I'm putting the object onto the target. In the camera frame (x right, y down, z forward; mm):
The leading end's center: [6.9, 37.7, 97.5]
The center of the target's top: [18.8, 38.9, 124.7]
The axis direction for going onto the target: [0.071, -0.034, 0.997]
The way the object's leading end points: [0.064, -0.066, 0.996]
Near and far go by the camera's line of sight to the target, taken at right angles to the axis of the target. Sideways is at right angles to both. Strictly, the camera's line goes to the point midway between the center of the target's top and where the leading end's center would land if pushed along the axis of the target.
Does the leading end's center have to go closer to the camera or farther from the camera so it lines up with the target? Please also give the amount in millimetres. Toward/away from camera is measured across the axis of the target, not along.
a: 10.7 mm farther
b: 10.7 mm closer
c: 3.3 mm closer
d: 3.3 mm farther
d
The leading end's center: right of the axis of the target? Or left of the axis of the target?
left
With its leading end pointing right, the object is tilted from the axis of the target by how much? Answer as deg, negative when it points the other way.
0
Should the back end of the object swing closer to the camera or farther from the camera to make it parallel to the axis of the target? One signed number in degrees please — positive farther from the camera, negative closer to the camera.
-2
